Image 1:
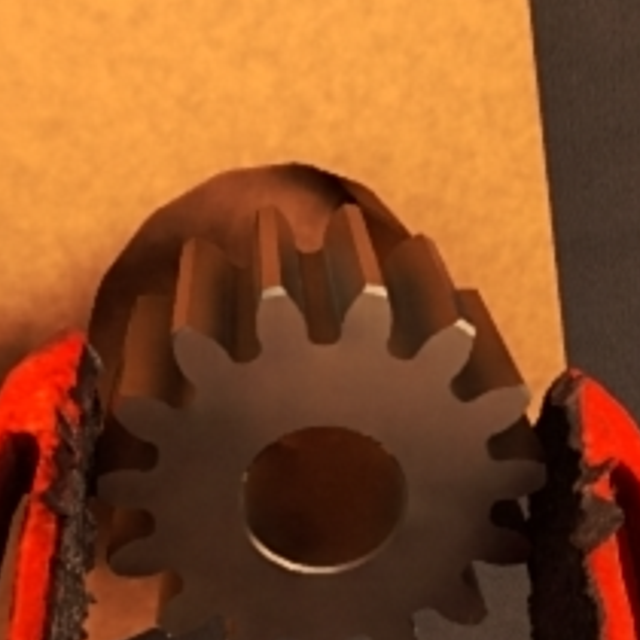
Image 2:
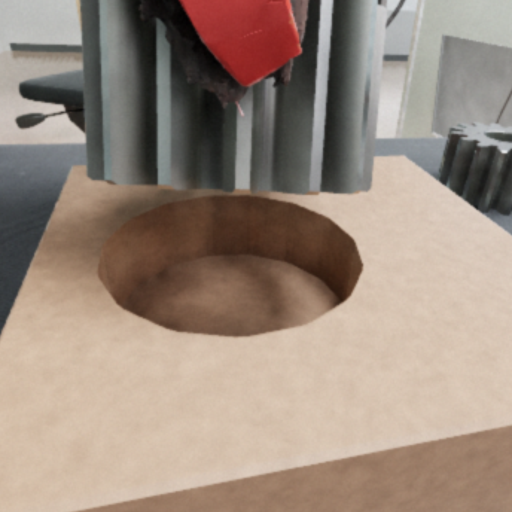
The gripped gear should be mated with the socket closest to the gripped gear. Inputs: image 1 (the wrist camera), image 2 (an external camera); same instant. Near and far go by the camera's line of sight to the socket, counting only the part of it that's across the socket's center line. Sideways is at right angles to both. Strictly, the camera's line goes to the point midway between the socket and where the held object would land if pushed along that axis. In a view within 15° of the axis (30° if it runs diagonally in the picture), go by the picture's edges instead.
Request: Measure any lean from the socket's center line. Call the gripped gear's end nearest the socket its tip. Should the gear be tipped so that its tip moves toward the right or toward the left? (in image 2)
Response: Its tip should move toward the right.

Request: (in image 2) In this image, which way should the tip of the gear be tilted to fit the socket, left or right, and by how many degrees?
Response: Right, 2 degrees

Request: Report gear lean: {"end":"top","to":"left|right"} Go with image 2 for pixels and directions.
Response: {"end":"top","to":"right"}

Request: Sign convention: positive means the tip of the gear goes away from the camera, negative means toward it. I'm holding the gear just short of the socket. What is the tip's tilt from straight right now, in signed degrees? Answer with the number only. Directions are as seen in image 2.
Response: -20
